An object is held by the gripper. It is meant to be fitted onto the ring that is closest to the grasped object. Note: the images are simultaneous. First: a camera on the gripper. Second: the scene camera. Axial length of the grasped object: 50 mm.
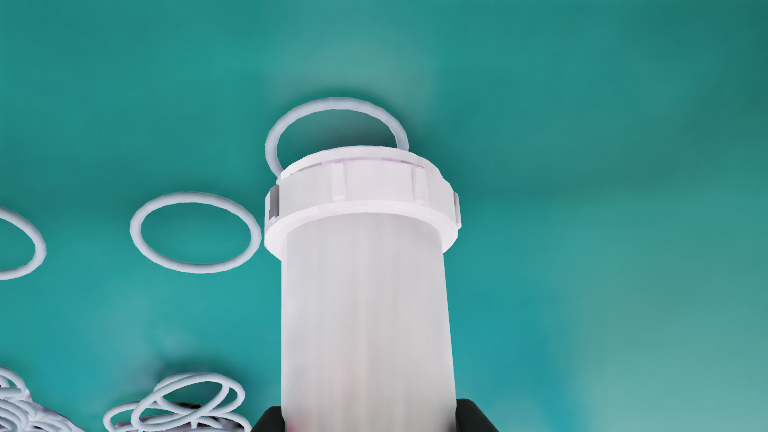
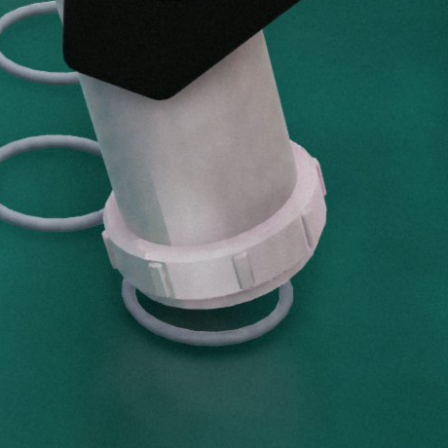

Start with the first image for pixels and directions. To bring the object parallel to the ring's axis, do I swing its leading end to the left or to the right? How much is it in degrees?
Left, 1°
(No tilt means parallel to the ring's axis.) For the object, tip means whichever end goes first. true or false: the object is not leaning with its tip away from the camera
true
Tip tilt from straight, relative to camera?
15° toward the camera.
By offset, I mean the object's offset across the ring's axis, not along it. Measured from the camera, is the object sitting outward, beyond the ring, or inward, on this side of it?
Inward
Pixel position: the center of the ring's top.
(337,155)
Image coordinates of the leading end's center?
(359,183)
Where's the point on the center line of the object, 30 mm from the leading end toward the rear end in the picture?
(367,370)
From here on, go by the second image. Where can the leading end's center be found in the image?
(225,252)
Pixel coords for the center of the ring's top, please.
(207,285)
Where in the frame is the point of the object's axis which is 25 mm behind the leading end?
(183,102)
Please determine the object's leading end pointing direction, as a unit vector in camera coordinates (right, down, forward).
[0.25, 0.75, 0.61]
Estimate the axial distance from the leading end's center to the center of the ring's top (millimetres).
8.1 mm
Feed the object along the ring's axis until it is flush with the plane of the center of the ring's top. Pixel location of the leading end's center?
(222,300)
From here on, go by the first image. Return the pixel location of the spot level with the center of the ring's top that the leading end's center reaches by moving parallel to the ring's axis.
(356,146)
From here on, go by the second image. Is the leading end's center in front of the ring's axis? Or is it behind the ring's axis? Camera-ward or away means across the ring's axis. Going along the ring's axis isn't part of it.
In front
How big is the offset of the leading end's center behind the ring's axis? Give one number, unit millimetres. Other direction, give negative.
-3.2
